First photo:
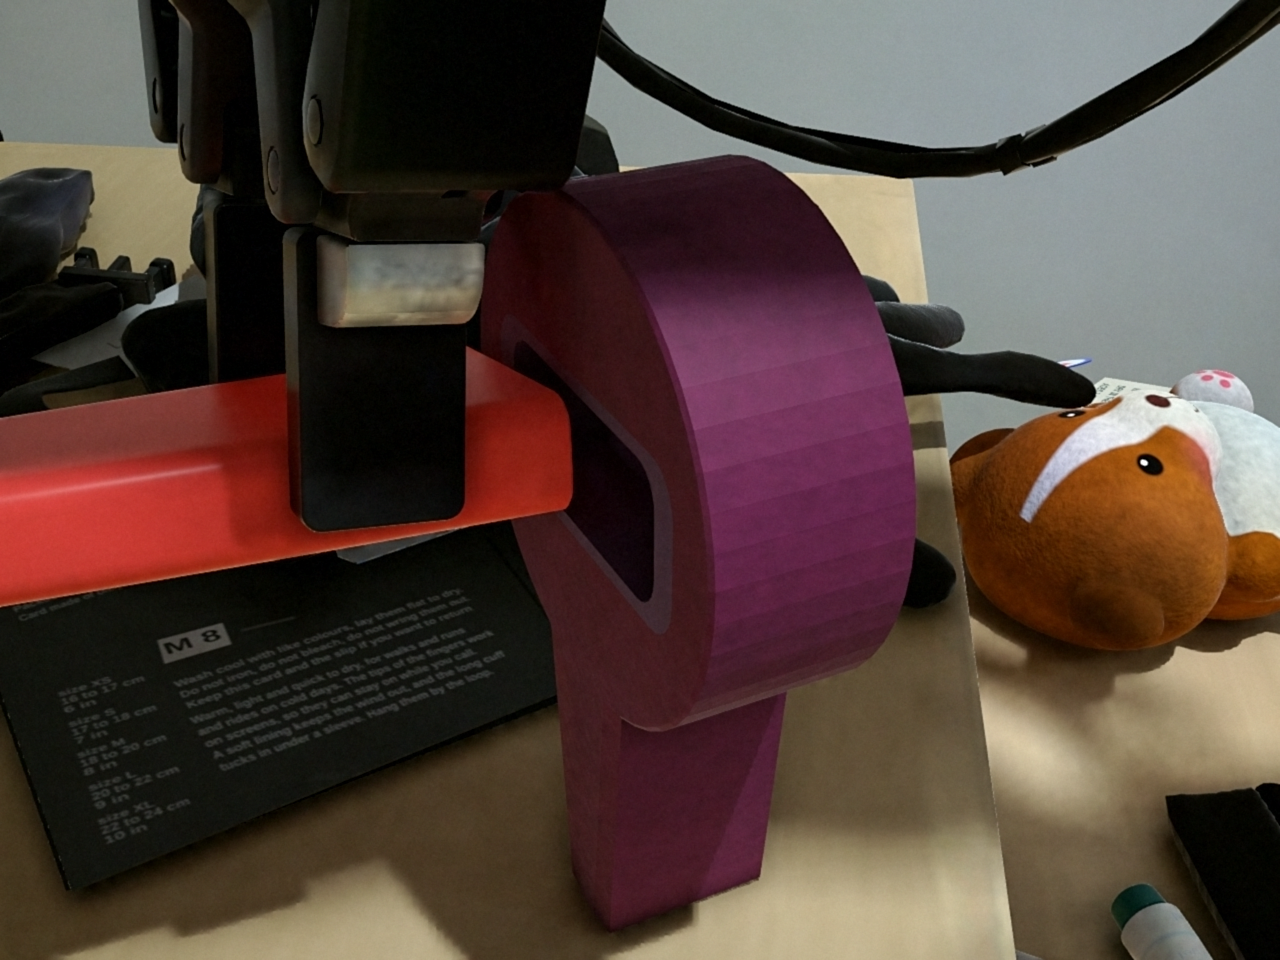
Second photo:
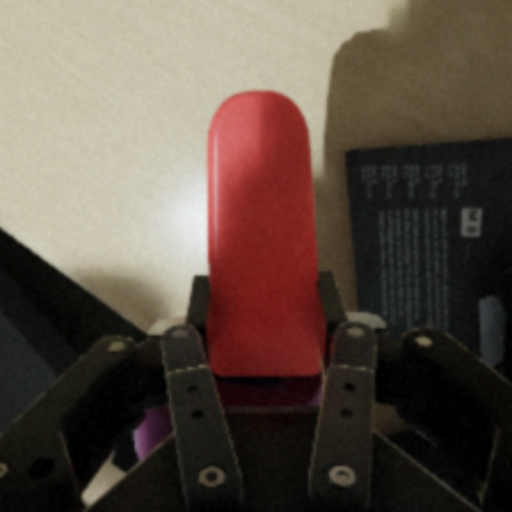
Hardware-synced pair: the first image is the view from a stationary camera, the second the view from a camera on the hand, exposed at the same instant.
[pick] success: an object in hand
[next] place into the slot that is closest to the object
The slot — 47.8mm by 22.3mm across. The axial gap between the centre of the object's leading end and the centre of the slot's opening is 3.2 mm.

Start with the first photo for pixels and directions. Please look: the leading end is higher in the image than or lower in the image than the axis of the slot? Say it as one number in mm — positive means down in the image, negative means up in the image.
-8
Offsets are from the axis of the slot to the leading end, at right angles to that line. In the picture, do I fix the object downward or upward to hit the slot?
Fix it downward in the picture.
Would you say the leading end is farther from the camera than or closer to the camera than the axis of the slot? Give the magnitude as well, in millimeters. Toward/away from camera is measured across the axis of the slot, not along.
farther, 14 mm
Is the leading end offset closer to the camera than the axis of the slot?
no
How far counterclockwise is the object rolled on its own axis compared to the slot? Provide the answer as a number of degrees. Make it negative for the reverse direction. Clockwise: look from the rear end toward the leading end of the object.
+13
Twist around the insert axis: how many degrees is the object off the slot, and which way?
13°, counterclockwise
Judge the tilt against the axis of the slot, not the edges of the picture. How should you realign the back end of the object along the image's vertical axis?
Tilt it down
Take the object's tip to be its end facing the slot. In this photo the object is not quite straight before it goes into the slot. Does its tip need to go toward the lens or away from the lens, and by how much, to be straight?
Toward the lens, 3°
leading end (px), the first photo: (514, 422)
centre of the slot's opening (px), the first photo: (578, 464)
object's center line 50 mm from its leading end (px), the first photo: (172, 475)
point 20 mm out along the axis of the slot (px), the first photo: (445, 496)
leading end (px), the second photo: (265, 364)
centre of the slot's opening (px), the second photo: (225, 366)
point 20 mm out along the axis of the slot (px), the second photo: (224, 321)
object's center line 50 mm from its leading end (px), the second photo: (262, 247)
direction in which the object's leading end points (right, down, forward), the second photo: [0.06, 0.94, 0.32]
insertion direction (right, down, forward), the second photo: [0.03, 0.97, 0.25]
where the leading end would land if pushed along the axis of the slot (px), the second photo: (265, 371)
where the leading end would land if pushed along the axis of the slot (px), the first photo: (533, 418)
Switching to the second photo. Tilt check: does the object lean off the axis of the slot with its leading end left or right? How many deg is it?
right, 2°
